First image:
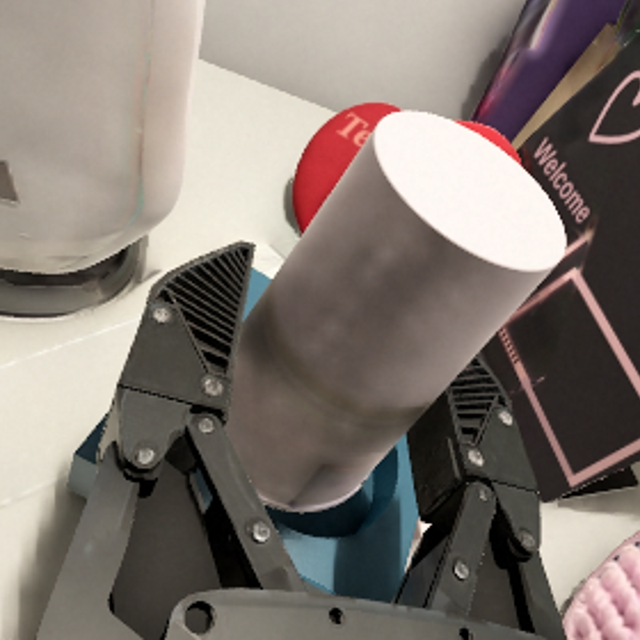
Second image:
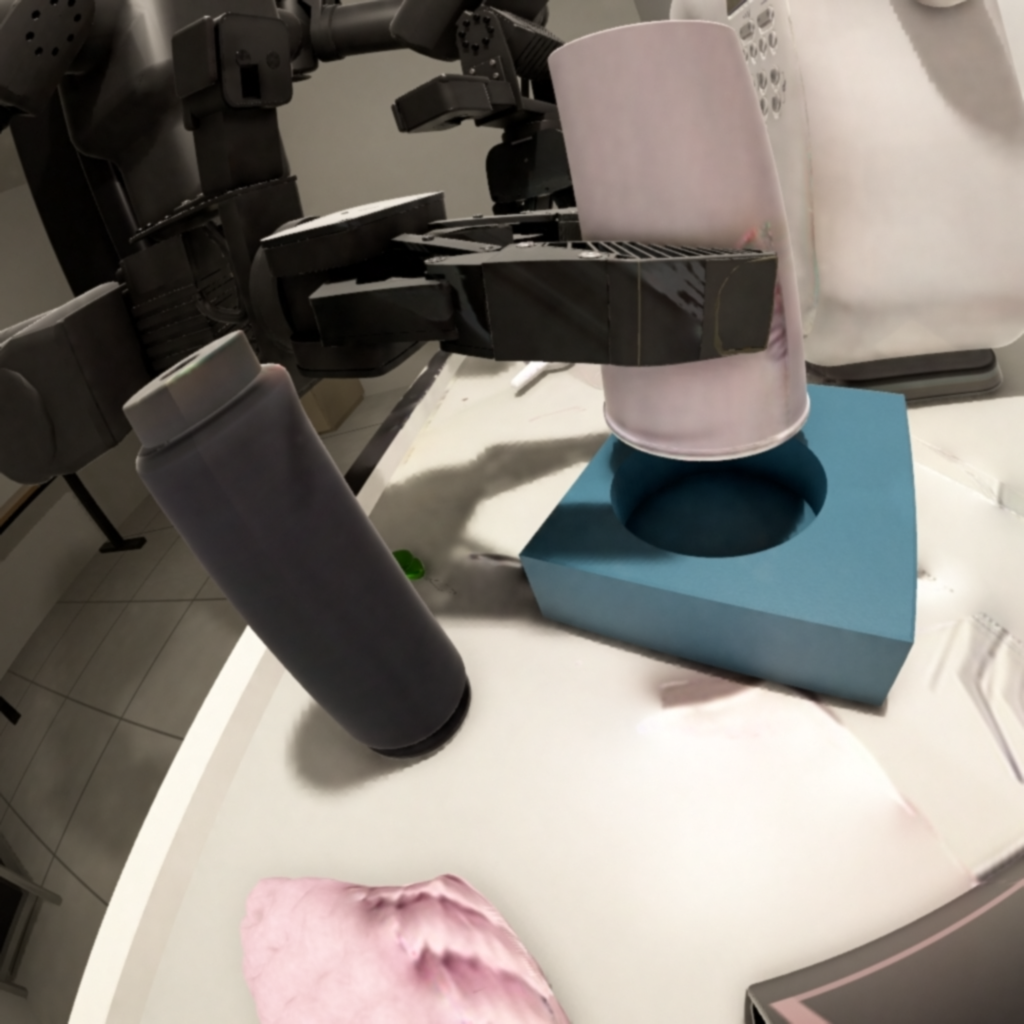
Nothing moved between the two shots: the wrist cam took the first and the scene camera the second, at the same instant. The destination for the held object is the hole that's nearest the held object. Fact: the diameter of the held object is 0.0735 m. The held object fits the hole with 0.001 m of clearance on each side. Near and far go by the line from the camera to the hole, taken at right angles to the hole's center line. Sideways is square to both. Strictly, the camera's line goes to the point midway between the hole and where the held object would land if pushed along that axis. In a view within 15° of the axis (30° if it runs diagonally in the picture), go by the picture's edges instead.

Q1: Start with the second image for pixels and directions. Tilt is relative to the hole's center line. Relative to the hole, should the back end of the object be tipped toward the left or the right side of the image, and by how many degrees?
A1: Toward the left side, 2 degrees
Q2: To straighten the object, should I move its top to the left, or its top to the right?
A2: Top to the left
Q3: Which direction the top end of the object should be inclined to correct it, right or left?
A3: It should be inclined to the left.
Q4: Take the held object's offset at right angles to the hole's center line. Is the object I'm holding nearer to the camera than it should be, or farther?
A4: It's farther than it should be.
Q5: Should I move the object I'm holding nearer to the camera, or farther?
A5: I should move it nearer.
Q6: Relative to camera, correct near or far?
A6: Near
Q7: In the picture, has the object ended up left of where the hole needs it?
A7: Yes
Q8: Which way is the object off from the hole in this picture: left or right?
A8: left
